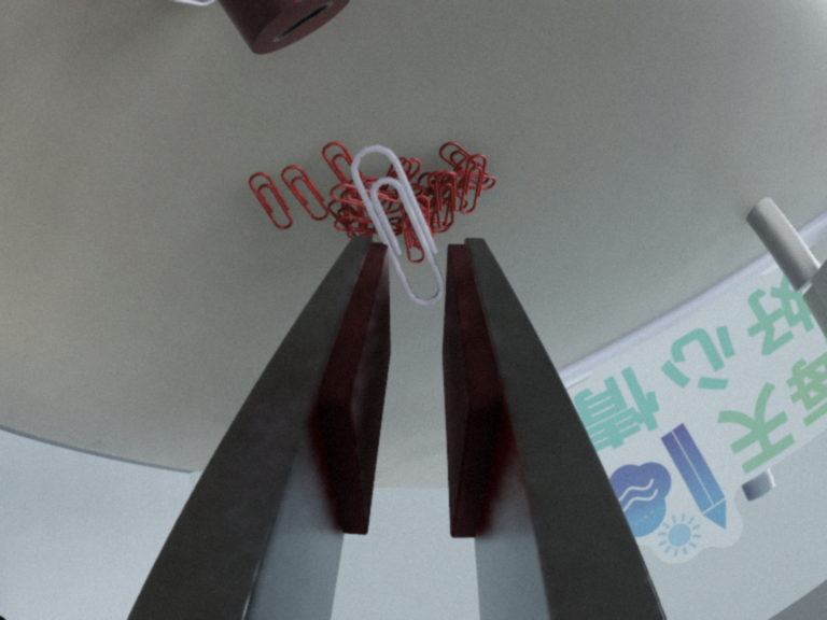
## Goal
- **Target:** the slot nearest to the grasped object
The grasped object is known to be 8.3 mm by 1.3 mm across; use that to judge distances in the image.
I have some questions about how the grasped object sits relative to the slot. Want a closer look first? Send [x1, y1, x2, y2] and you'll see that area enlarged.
[120, 0, 580, 460]
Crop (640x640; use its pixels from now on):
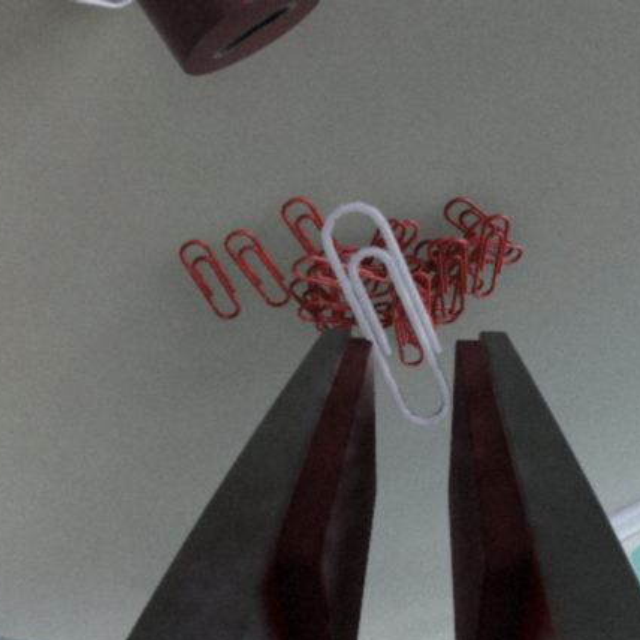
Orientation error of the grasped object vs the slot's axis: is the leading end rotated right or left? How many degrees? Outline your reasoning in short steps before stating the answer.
Leading end at (341, 204)
30 mm back along its center line: (438, 420)
If it were straight, that would be at (464, 407)
The difference has a component of 29.3 px left
At about 7.68 px/mm, that's 29.3 / 7.68 = 3.8 mm
Its tail end leans asin(3.8 / 30) = 7° that way, so its leading end points right
So: 7 degrees right
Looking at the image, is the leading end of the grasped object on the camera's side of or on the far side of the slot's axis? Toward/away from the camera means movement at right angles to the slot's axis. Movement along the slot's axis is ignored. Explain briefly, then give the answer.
Leading end at (341, 204), slot at (254, 29)
Gap along the axis ≈ 22.5 mm
Pushed straight in, it lands at (239, 47)
Its miss has a component of 7.5 px away from the camera
Scale that way ≈ 2.5 px/mm
Offset = 7.5 / 2.5 = 3.0 mm
So: Far side
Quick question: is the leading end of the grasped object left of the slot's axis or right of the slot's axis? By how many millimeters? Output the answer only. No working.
2.4 mm left
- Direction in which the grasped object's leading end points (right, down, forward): [-0.39, -0.82, -0.42]
